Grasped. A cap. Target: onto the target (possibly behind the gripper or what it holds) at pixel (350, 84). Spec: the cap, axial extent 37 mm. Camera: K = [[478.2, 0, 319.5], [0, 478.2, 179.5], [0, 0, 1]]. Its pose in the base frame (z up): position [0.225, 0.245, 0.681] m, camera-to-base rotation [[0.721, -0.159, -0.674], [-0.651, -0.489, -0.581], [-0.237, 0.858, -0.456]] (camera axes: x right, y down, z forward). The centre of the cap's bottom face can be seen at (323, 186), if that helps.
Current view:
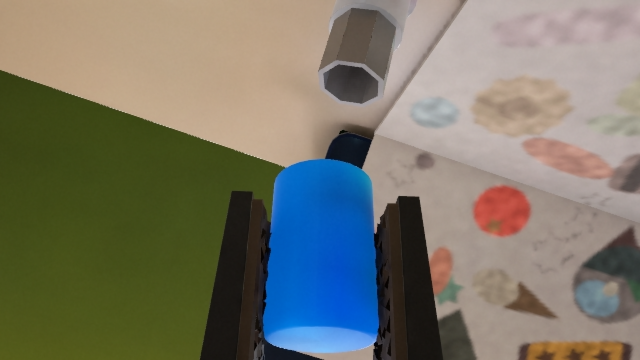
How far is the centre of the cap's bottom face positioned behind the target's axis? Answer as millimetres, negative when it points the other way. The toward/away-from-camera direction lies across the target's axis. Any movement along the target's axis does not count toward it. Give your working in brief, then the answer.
Leading end at (323, 186), target at (350, 84)
Gap along the axis ≈ 29.9 mm
Pushed straight on, it lands at (348, 92)
Its miss has a component of 7.5 px away from the viewer
Scale that way ≈ 2.33 px/mm
Offset = 7.5 / 2.33 = 3.2 mm
Final answer: +3.2
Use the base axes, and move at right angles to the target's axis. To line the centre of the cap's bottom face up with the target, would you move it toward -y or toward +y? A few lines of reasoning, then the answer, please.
Move to the right ≈ 0.0 mm, along [0.66, -0.75, 0.00]
Move away from the viewer ≈ -3.2 mm, along [-0.75, -0.66, 0.00]
y: 0.0 × -0.75 + -3.2 × -0.66 = 2.1 mm
Final answer: +y
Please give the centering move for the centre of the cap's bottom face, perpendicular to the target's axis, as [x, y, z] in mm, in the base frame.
[2.4, 2.1, 0.0]
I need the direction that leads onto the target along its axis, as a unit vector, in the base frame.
[0.00, 0.00, -1.00]
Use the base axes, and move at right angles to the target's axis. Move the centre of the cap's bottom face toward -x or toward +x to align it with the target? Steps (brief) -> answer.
Move to the right ≈ 0.0 mm, along [0.66, -0.75, 0.00]
Move away from the viewer ≈ -3.2 mm, along [-0.75, -0.66, 0.00]
x: 0.0 × 0.66 + -3.2 × -0.75 = 2.4 mm
Final answer: +x
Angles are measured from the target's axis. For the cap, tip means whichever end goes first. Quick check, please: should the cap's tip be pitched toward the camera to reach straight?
Yes
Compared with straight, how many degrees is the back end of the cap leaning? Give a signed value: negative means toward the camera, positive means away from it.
-6°
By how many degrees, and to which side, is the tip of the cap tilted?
12° to the left
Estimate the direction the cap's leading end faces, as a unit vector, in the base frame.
[-0.21, 0.09, -0.97]
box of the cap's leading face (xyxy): [274, 158, 371, 209]
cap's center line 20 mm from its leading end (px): (321, 262)
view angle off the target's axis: 51°
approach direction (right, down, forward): [0.24, -0.86, 0.46]
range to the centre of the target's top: 13.1 cm
